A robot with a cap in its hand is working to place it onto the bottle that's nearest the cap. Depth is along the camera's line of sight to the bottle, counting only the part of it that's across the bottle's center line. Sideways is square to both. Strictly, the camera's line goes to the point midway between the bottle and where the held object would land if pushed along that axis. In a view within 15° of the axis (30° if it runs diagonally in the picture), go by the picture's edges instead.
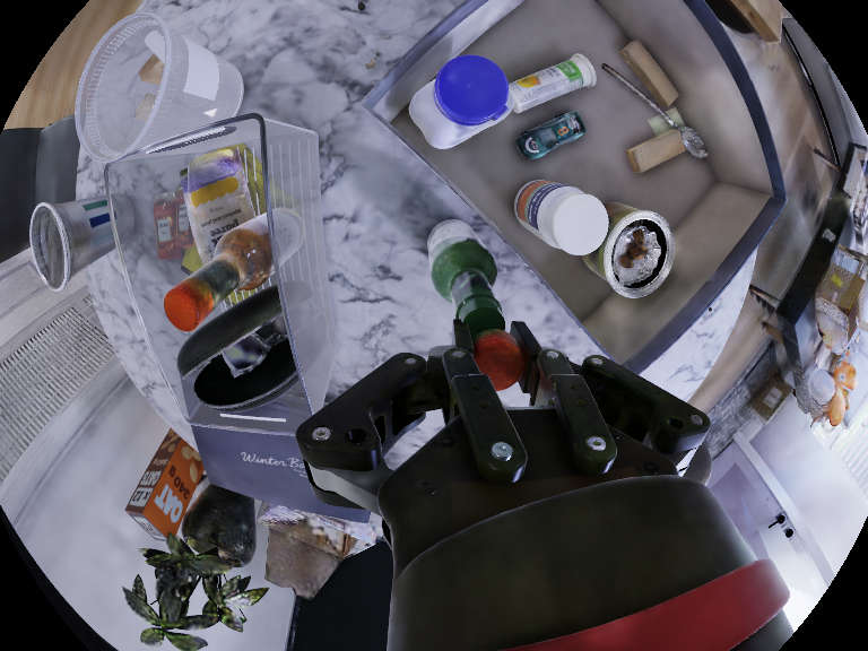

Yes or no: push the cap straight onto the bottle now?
No. Tilt the cap's back end 5° further from the camera, pivoting on its leading end. Move the cap 8.6 mm nearer to the camera. Then push it straight on.
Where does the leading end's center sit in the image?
x=492, y=352
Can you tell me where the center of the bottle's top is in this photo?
x=483, y=327
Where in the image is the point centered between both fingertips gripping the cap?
x=487, y=337
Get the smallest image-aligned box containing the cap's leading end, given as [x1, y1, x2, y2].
[466, 328, 517, 375]
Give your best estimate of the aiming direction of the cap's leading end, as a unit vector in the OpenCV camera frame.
[-0.01, -0.40, 0.92]
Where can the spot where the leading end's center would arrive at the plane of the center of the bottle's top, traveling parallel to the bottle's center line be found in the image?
x=488, y=341
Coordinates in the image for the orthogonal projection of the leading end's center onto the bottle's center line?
x=487, y=338
